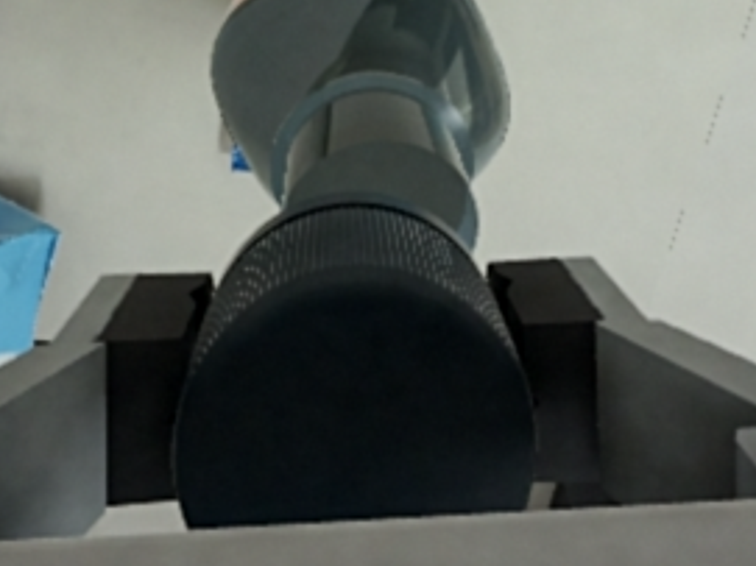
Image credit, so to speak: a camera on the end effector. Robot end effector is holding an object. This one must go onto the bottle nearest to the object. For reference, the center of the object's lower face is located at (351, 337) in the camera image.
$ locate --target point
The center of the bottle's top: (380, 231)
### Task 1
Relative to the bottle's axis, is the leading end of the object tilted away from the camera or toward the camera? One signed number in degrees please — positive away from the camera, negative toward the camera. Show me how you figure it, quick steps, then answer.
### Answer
If it were straight, the object would be seen about 47° from end-on
It's seen about 33° from end-on
Its tail end leans 47 - 33 = 14° toward the camera, so its leading end points away from the camera
Final answer: 14

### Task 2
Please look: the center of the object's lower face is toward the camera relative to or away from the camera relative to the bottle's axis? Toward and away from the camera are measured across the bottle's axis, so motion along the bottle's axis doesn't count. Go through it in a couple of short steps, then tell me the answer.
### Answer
Leading end at (351, 337), bottle at (380, 231)
Gap along the axis ≈ 17.1 mm
Pushed straight on, it lands at (348, 244)
Its miss has a component of 10.2 px away from the camera
Scale that way ≈ 5.29 px/mm
Offset = 10.2 / 5.29 = 1.9 mm
Final answer: Away

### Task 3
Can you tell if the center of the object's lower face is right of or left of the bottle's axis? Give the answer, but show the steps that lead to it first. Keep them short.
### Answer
Leading end at (351, 337), bottle at (380, 231)
Gap along the axis ≈ 17.1 mm
Pushed straight on, it lands at (348, 244)
Its miss has a component of 33.4 px left
Scale that way ≈ 6.16 px/mm
Offset = 33.4 / 6.16 = 5.4 mm
Final answer: Left
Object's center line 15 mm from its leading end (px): (356, 428)
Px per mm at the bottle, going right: 6.2
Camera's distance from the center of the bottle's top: 10.5 cm
